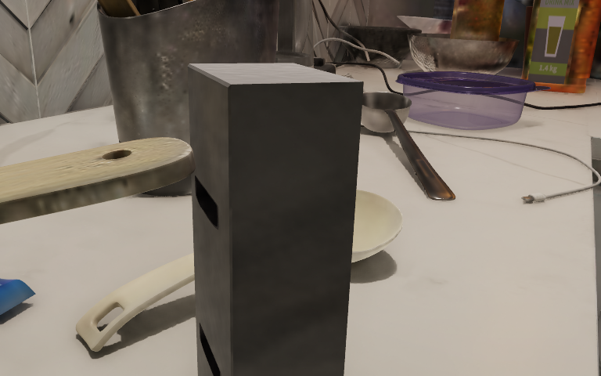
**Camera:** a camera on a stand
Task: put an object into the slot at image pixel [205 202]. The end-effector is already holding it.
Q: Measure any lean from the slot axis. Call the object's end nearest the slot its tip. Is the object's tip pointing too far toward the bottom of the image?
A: No

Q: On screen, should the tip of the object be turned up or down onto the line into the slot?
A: down

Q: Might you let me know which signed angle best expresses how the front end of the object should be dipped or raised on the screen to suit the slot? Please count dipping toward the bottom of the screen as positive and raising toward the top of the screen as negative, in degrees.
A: +9°

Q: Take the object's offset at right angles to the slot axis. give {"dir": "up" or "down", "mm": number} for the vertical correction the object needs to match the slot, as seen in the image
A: {"dir": "down", "mm": 13.9}

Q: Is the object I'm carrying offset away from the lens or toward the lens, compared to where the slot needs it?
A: It's offset toward the lens.

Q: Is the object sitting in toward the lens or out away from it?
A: in

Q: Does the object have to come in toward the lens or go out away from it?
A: out
